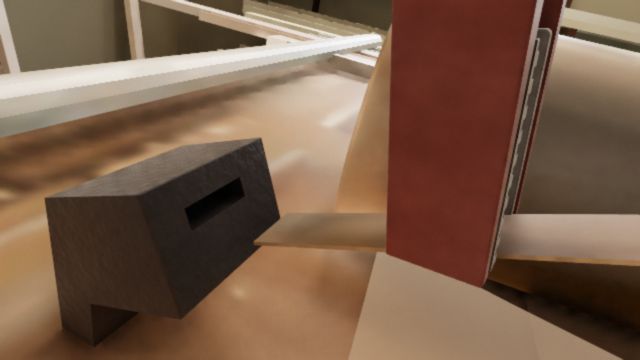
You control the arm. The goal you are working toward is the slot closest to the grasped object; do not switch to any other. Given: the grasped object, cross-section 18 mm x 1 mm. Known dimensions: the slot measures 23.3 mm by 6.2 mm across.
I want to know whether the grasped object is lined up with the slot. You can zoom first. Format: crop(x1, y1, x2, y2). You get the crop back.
crop(130, 70, 400, 340)
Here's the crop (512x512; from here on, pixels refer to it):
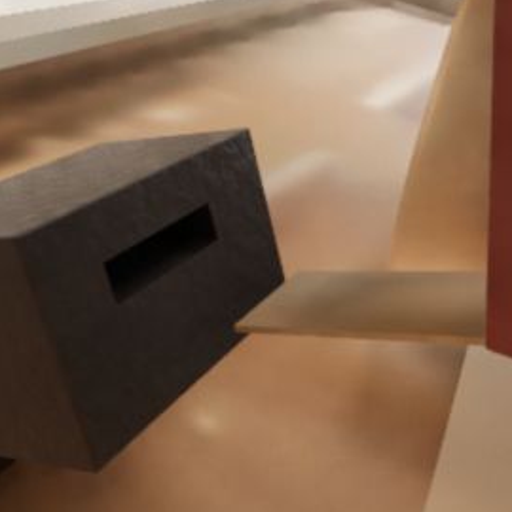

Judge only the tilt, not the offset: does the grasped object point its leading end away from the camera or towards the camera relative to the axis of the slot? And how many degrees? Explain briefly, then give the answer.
If it were straight, the grasped object would be seen about 56° from end-on
It's seen about 56° from end-on
Its tail end leans 56 - 56 = 0°
So: 0 deg

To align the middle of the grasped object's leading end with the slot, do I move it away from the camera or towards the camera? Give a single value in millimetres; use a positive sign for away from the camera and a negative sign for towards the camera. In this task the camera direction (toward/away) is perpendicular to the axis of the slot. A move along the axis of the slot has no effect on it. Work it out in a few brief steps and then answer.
Leading end at (269, 299), slot at (166, 249)
Gap along the axis ≈ 12.8 mm
Pushed straight in, it lands at (200, 297)
Its miss has a component of 35.2 px away from the camera
Scale that way ≈ 4.46 px/mm
Offset = 35.2 / 4.46 = 7.9 mm
So: -7.9

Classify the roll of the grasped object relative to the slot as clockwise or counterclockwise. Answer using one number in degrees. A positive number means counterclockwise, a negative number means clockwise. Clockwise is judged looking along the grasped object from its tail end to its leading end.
0

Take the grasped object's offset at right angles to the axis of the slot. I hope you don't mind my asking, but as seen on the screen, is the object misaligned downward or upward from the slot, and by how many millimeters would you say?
Downward, 7.1 mm
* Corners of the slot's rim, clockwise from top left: (103, 263), (208, 202), (217, 239), (116, 305)
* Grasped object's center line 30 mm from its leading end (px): (464, 304)
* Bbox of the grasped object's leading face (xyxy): [233, 270, 300, 332]
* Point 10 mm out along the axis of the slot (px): (221, 249)
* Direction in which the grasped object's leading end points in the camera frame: [-0.89, 0.03, 0.46]
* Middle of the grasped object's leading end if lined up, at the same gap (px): (237, 249)
